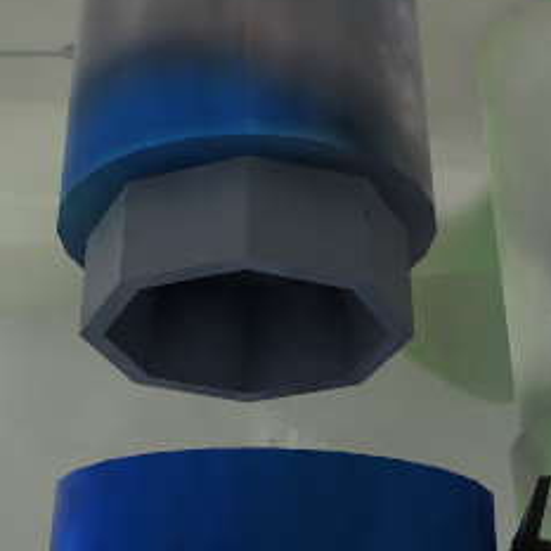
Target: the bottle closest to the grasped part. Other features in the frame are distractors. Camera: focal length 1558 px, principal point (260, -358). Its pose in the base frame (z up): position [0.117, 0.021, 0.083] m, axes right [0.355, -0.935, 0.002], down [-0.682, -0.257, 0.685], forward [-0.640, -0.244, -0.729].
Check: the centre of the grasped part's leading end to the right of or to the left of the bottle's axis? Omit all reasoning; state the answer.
right
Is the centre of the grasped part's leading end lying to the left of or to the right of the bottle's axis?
right
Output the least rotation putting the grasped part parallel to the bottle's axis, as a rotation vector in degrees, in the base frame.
[-1, 7, 0]
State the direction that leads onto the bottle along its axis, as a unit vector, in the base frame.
[0.00, 0.00, -1.00]
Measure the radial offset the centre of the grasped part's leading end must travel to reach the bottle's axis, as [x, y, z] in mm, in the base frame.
[1.4, 2.3, 0.0]
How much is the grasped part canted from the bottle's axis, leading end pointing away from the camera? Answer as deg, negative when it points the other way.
-7
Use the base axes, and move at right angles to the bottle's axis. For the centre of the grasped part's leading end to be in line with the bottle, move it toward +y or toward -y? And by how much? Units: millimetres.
+y, 2 mm
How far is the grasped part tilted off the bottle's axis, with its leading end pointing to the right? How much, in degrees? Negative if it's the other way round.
1
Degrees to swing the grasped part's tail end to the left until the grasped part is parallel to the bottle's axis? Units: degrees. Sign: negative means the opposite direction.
-1
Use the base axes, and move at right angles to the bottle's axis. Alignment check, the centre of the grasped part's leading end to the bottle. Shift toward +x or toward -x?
+x
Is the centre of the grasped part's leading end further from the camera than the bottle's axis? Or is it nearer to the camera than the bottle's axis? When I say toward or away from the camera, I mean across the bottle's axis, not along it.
further
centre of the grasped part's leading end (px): (273, 500)
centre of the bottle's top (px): (245, 336)
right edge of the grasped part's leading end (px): (494, 505)
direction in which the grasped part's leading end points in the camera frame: [0.02, -0.77, 0.64]
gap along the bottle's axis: 9 mm
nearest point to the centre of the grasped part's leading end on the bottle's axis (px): (245, 487)
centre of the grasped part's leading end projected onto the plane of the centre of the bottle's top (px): (272, 350)
